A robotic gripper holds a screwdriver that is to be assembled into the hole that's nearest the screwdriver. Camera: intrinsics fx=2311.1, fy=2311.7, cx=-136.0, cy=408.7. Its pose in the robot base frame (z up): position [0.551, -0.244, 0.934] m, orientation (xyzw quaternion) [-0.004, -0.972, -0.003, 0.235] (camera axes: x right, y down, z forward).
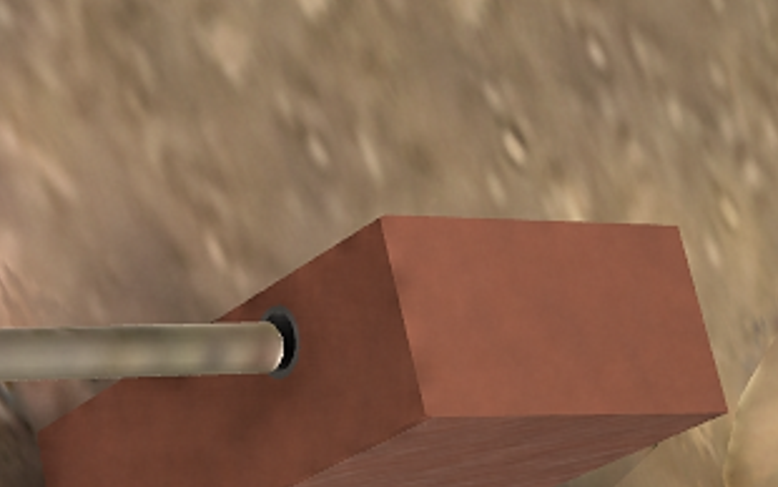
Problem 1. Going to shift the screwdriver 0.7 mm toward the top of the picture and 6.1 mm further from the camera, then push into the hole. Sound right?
Not yet. Swing the screwdriver's rear end 4° nearer to the camera, pivoting on its leading end. Then make that move, and guide it straight in.
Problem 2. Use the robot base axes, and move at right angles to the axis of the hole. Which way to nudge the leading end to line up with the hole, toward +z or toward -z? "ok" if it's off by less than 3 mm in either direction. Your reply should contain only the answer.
-z
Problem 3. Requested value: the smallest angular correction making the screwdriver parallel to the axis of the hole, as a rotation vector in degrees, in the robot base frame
[0, -4, 0]
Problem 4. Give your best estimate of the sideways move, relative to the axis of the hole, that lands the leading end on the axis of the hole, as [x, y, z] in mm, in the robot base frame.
[0.0, -0.8, -6.1]
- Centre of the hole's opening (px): (278, 341)
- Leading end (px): (273, 347)
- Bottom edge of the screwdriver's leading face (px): (273, 373)
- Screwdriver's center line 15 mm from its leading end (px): (154, 347)
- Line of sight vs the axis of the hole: 53°
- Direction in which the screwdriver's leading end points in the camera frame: [0.92, -0.01, 0.39]
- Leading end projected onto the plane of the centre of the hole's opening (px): (311, 347)
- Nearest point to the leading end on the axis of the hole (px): (239, 341)
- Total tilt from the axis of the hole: 4°
